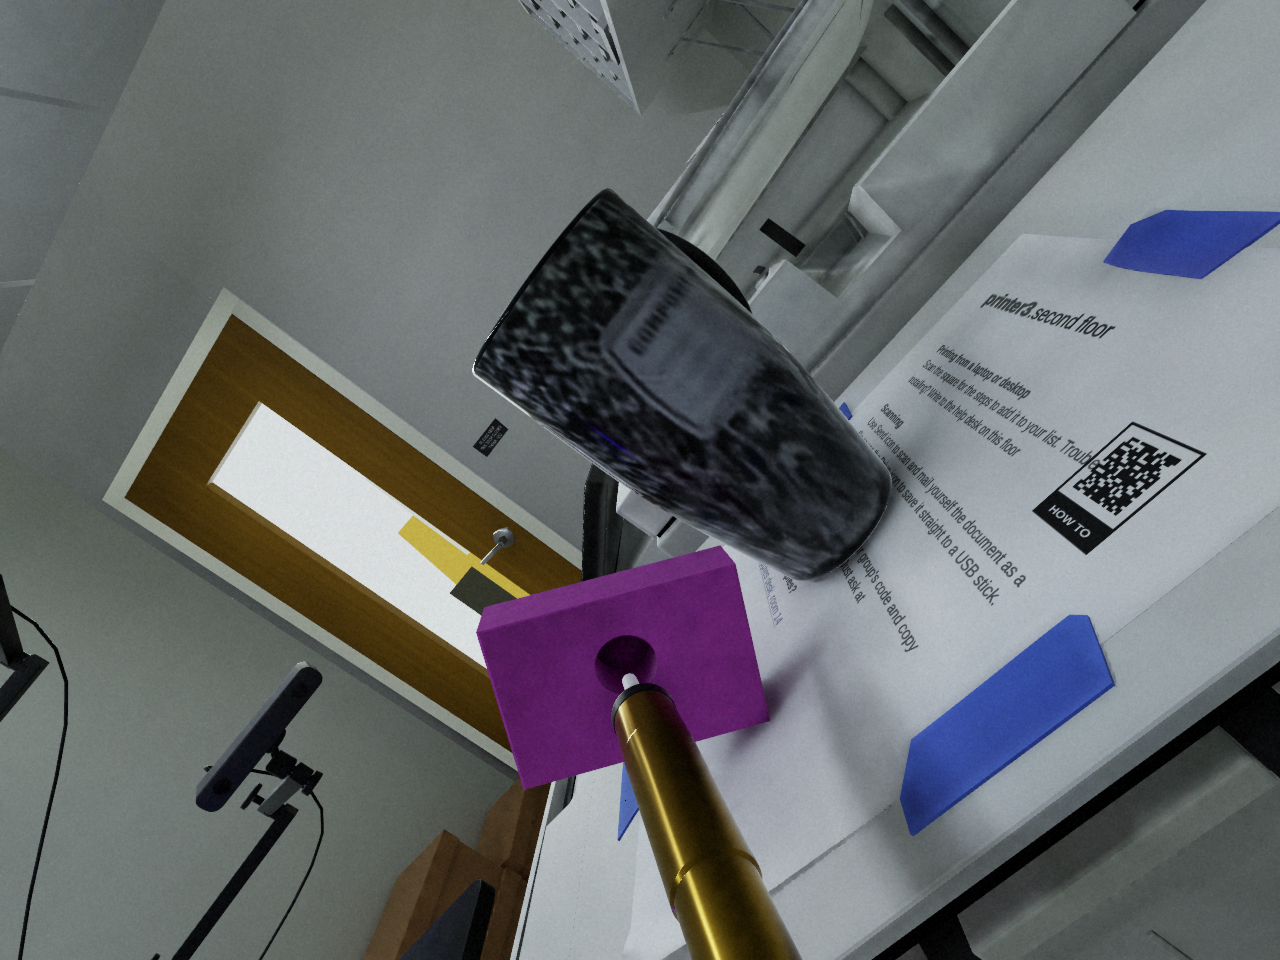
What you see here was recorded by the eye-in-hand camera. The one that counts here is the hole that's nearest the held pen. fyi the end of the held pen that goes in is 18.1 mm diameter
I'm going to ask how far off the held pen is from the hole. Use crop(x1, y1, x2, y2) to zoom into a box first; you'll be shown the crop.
crop(520, 610, 710, 800)
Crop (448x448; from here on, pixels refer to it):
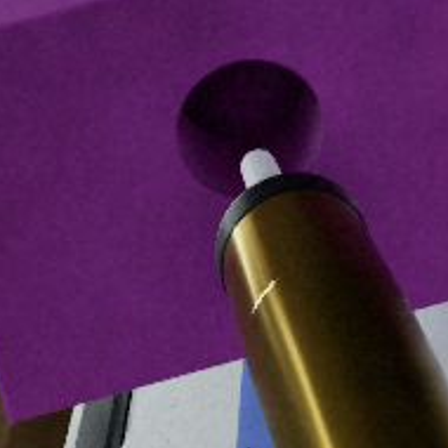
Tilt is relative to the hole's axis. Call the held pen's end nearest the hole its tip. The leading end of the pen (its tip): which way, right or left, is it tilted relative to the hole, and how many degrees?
Left, 6°
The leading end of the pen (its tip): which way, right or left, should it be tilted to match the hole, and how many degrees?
Right, 6°
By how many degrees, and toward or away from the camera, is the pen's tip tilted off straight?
2 degrees, toward the camera.
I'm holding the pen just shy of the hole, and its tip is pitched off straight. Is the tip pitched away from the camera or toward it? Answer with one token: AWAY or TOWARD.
TOWARD
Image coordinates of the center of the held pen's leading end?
(257, 165)
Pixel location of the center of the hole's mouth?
(250, 129)
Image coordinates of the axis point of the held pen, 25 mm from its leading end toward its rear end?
(296, 260)
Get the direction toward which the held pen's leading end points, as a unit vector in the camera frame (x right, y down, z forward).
[-0.21, -0.19, 0.96]
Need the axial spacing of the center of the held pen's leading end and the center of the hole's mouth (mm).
11.3
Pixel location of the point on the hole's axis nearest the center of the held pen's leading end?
(257, 165)
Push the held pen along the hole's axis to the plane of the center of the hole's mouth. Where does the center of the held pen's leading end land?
(250, 130)
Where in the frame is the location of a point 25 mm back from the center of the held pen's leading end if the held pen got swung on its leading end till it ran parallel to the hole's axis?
(275, 257)
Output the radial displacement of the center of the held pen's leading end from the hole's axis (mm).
0.1
